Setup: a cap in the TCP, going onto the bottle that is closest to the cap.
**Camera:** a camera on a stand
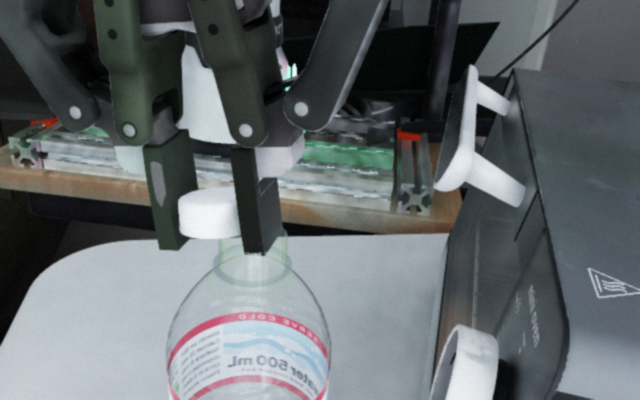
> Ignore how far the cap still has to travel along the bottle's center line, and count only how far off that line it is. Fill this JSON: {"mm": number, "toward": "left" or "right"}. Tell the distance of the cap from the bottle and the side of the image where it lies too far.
{"mm": 11.8, "toward": "left"}

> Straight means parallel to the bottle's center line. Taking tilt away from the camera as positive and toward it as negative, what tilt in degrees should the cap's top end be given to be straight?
-12°

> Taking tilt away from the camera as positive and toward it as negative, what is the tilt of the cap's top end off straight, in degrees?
+12°

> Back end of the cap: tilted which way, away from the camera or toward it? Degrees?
Away from the camera, 12°

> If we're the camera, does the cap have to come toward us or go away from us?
toward us

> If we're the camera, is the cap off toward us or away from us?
away from us

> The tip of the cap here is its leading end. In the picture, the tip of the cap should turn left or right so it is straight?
left
